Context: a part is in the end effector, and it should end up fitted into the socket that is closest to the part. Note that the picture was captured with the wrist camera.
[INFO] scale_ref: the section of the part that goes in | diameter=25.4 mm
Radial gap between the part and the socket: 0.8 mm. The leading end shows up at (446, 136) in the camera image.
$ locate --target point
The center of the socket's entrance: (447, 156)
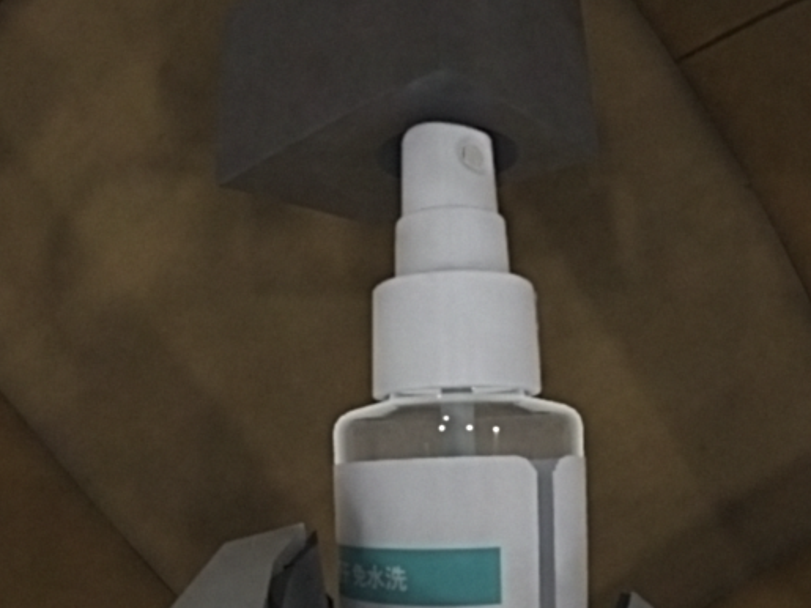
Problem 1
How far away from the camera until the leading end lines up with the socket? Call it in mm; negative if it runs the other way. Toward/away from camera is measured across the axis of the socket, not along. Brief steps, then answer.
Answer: Leading end at (446, 136), socket at (447, 156)
Gap along the axis ≈ 3.0 mm
Pushed straight in, it lands at (445, 121)
Its miss has a component of 35.1 px nearer to the camera
Scale that way ≈ 2.37 px/mm
Offset = 35.1 / 2.37 = 14.8 mm
Answer: +14.8

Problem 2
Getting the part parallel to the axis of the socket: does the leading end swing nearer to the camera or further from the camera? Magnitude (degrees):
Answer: further, 1 deg
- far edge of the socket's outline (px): (448, 183)
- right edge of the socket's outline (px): (519, 154)
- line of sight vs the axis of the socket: 65 deg
